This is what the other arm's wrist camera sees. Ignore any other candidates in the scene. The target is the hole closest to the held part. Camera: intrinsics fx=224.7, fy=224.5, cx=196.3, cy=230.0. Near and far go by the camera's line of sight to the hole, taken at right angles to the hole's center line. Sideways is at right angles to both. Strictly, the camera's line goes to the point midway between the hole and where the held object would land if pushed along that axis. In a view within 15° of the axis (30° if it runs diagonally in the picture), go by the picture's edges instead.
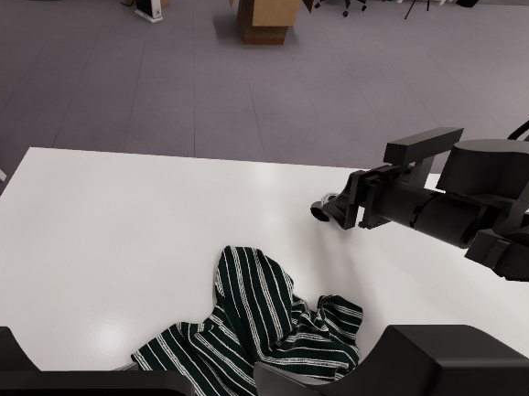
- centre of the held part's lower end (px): [331, 208]
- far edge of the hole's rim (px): [329, 204]
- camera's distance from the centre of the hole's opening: 55.0 cm
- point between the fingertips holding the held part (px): [335, 203]
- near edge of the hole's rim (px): [316, 218]
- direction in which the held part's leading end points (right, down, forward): [-0.05, 0.35, 0.94]
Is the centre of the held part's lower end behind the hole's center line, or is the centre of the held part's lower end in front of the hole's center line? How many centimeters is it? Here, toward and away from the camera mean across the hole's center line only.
Can't tell exactly from this view: somewhere between 0.8 cm behind and 2.0 cm behind. I'd look again from closer, or from another side.
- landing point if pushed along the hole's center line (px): [330, 209]
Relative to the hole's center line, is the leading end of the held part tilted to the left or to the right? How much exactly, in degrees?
left, 6.7°
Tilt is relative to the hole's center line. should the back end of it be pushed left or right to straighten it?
left
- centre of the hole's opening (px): [322, 211]
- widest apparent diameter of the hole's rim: 27 px
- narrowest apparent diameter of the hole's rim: 19 px
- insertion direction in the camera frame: [-0.03, 0.48, 0.88]
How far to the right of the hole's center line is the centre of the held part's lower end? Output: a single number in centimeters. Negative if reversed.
0.8
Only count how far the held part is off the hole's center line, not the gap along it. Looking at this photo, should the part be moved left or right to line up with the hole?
It should be moved left.
